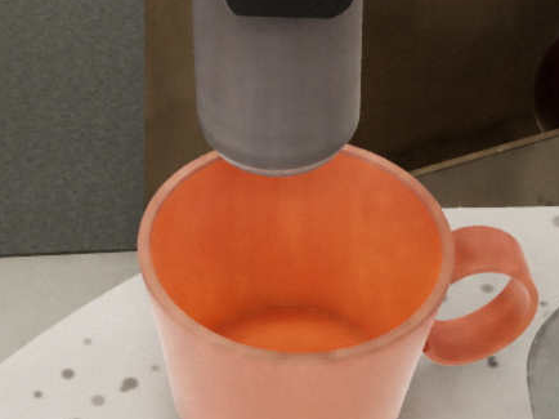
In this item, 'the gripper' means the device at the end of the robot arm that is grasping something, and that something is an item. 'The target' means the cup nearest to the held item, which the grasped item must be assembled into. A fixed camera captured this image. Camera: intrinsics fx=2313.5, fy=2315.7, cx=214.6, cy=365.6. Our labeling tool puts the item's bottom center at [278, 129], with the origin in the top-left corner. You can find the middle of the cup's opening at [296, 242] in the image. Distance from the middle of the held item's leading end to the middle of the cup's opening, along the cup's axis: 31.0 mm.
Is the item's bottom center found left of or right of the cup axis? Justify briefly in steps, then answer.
Bottom at [278, 129], cup at [296, 242]
Gap along the axis ≈ 31.0 mm
Pushed straight in, it lands at [271, 255]
Its miss has a component of 23.7 px left
Scale that way ≈ 5.48 px/mm
Offset = 23.7 / 5.48 = 4.3 mm
Answer: left

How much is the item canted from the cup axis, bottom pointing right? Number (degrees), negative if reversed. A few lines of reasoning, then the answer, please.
Bottom at [278, 129]
20 mm back along its center line: [277, 40]
If it were straight, that would be at [283, 39]
The difference has a component of 5.4 px left
At about 6.04 px/mm, that's 5.4 / 6.04 = 0.9 mm
Its top leans asin(0.9 / 20) = 3° that way, so its bottom points right
Answer: 3

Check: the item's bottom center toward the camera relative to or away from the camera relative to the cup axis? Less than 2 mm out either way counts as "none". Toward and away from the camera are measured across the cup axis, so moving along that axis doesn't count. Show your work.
Bottom at [278, 129], cup at [296, 242]
Gap along the axis ≈ 31.0 mm
Pushed straight in, it lands at [271, 255]
Its miss has a component of 14.3 px toward the camera
Scale that way ≈ 3.89 px/mm
Offset = 14.3 / 3.89 = 3.7 mm
Answer: toward

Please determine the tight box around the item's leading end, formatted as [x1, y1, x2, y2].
[206, 80, 350, 179]

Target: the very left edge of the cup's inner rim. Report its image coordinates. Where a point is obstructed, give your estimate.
[149, 234]

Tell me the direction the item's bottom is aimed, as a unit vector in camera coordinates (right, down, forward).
[0.03, 0.66, 0.75]
